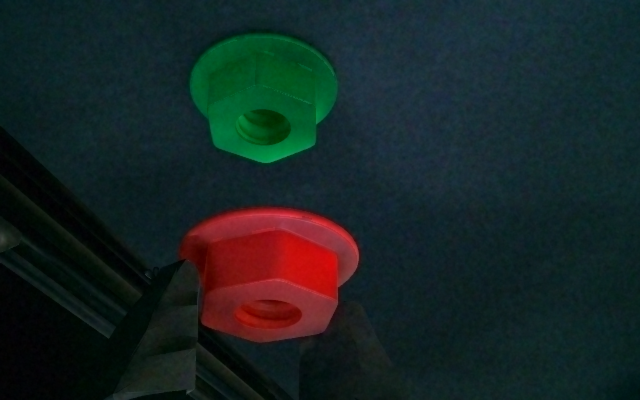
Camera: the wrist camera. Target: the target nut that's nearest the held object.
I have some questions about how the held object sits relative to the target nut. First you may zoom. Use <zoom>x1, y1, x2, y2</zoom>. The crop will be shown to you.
<zoom>90, 10, 460, 380</zoom>
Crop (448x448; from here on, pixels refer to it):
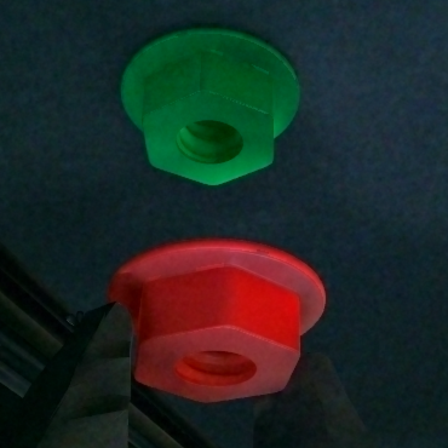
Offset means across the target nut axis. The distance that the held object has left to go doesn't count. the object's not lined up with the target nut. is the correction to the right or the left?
to the left
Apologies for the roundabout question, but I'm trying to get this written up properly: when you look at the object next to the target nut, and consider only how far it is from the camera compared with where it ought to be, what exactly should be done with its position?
Move it farther from the camera
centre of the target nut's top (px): [208, 143]
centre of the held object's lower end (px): [217, 295]
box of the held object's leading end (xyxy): [108, 235, 324, 345]
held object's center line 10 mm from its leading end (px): [215, 352]
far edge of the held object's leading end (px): [215, 345]
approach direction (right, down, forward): [-0.02, -0.82, 0.57]
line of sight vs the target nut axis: 49°
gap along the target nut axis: 34.3 mm
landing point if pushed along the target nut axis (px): [220, 133]
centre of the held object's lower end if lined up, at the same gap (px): [203, 304]
